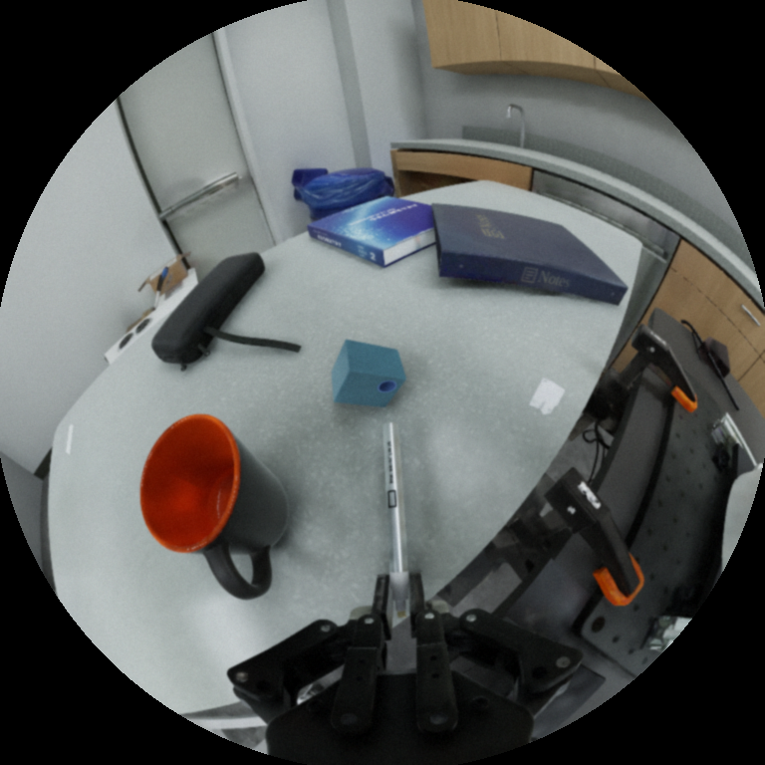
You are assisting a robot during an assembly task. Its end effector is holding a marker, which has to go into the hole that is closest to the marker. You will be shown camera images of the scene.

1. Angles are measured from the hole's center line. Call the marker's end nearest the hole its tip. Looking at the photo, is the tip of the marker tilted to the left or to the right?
To the right.
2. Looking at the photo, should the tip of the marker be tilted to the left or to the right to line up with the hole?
To the left.
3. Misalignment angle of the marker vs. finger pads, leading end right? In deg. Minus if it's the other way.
2
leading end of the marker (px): (390, 424)
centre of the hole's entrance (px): (387, 386)
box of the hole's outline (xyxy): [379, 381, 395, 391]
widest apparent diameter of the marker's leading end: 15 px
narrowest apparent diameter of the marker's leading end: 7 px
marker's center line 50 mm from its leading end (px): (394, 495)
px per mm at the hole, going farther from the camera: 0.8
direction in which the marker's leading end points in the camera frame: [-0.04, -0.81, 0.59]
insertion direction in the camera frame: [-0.18, -0.78, 0.60]
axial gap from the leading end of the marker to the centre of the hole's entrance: 33.0 mm
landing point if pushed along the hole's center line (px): (382, 387)
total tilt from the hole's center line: 8°
